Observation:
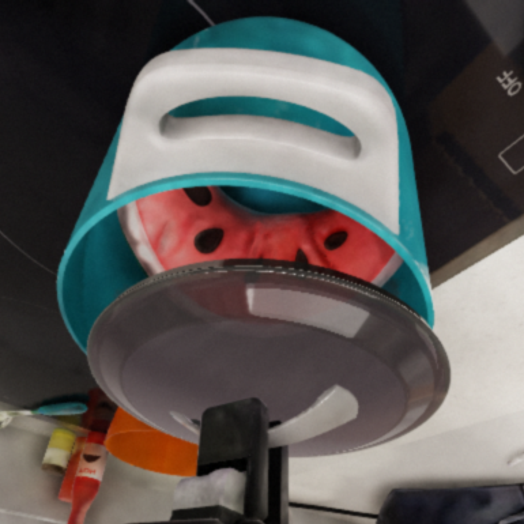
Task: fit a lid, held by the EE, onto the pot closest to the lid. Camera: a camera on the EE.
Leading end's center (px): (260, 386)
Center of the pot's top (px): (234, 336)
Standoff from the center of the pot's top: 6.4 mm
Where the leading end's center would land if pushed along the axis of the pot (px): (261, 370)
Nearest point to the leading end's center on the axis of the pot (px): (231, 353)

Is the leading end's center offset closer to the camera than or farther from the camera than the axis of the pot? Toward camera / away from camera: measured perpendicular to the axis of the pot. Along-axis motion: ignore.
Farther

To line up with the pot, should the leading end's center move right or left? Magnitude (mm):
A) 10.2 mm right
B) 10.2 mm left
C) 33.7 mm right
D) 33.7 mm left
B

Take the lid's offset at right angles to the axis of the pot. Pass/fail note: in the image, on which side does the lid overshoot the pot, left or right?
Right

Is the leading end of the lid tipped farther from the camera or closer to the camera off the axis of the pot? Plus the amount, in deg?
0.9° closer

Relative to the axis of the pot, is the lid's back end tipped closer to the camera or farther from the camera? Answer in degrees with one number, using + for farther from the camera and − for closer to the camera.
+0.9

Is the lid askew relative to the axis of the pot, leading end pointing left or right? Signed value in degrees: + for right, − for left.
+0.6
